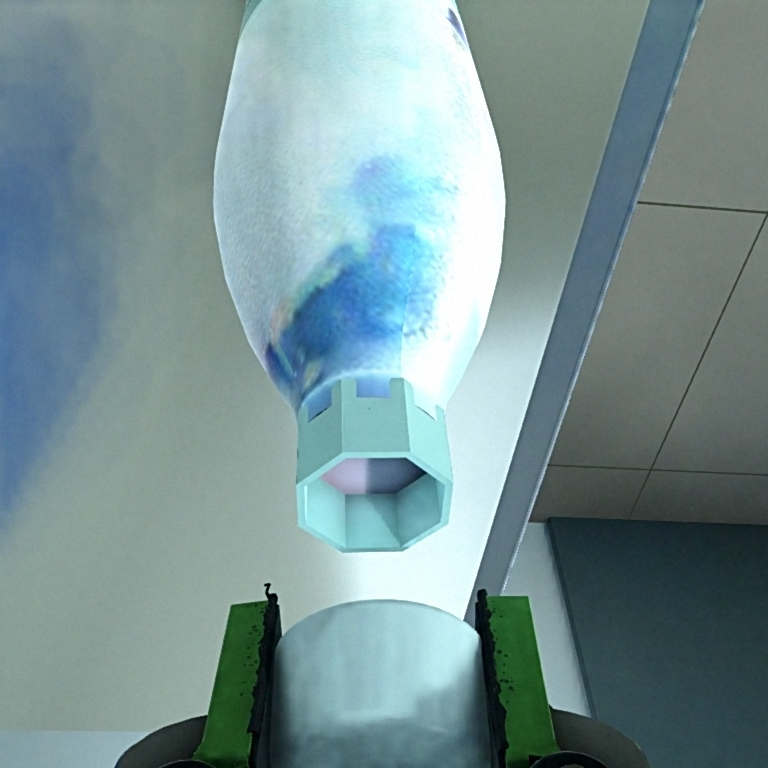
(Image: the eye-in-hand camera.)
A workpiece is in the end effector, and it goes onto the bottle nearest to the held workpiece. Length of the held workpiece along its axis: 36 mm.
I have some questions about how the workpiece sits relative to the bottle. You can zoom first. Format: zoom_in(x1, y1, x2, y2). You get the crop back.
zoom_in(100, 298, 570, 768)
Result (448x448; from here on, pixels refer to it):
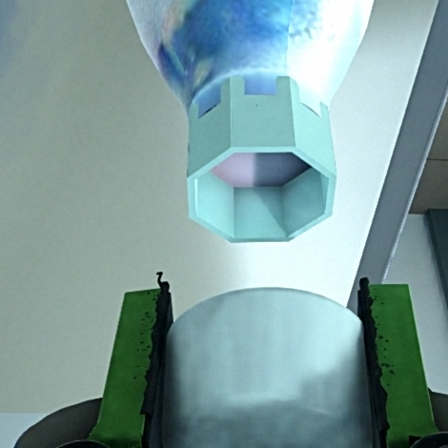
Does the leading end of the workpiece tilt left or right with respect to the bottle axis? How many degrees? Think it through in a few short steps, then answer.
Leading end at (267, 340)
10 mm back along its center line: (267, 395)
If it were straight, that would be at (270, 395)
The difference has a component of 2.3 px left
At about 6.15 px/mm, that's 2.3 / 6.15 = 0.4 mm
Its rear end leans asin(0.4 / 10) = 2° that way, so its leading end points right
Answer: 2 deg right
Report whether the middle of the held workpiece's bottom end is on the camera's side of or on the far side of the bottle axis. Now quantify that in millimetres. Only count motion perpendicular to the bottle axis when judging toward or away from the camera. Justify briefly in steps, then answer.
Leading end at (267, 340), bottle at (261, 197)
Gap along the axis ≈ 24.5 mm
Pushed straight on, it lands at (262, 227)
Its miss has a component of 29.6 px away from the camera
Scale that way ≈ 3.39 px/mm
Offset = 29.6 / 3.39 = 8.7 mm
Answer: 8.7 mm to the far side
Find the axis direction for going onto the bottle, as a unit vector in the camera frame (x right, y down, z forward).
[-0.05, -0.67, 0.74]
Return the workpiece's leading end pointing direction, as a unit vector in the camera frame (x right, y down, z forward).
[-0.01, -0.68, 0.74]
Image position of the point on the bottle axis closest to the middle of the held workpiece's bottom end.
(267, 311)
